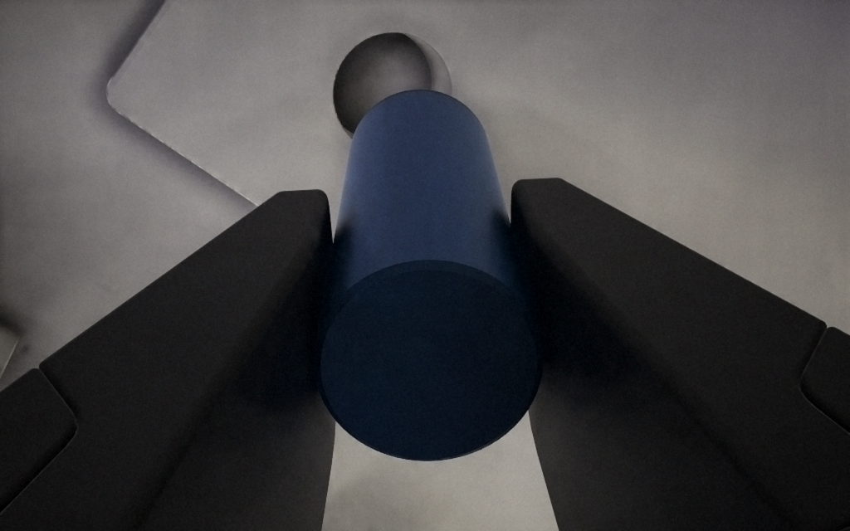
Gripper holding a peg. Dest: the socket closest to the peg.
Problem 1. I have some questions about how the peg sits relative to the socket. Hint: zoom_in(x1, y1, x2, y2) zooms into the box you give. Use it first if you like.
zoom_in(210, 0, 710, 500)
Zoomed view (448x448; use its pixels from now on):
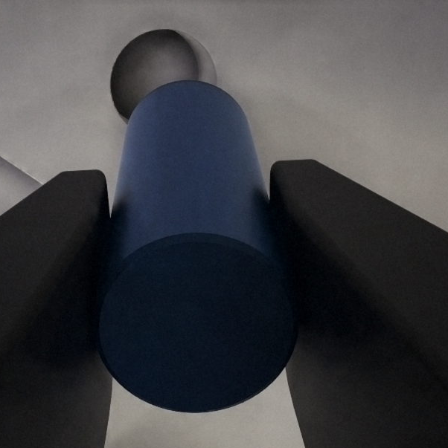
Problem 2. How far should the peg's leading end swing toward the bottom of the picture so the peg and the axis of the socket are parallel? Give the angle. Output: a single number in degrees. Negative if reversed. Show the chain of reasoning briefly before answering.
Leading end at (188, 140)
30 mm back along its center line: (192, 234)
If it were straight, that would be at (252, 197)
The difference has a component of 36.1 px toward the bottom of the picture
At about 10.02 px/mm, that's 36.1 / 10.02 = 3.6 mm
Its rear end leans asin(3.6 / 30) = 7° that way, so its leading end points toward the top of the picture
Final answer: 7
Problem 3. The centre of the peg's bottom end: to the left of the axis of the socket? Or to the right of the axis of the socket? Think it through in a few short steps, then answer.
Leading end at (188, 140), socket at (164, 84)
Gap along the axis ≈ 27.2 mm
Pushed straight in, it lands at (152, 109)
Its miss has a component of 12.5 px left
Scale that way ≈ 6.32 px/mm
Offset = 12.5 / 6.32 = 2.0 mm
Final answer: left
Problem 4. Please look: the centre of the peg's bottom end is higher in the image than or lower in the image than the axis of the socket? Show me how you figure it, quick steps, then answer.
Leading end at (188, 140), socket at (164, 84)
Gap along the axis ≈ 27.2 mm
Pushed straight in, it lands at (152, 109)
Its miss has a component of 24.8 px toward the bottom of the picture
Scale that way ≈ 6.42 px/mm
Offset = 24.8 / 6.42 = 3.9 mm
Final answer: lower
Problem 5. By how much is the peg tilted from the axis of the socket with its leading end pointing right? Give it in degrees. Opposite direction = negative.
11
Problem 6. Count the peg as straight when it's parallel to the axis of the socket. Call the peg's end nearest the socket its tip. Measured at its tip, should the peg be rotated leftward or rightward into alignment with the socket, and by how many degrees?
Leftward, 11°
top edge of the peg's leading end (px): (188, 79)
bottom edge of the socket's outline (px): (165, 138)
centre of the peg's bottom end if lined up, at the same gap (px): (203, 110)
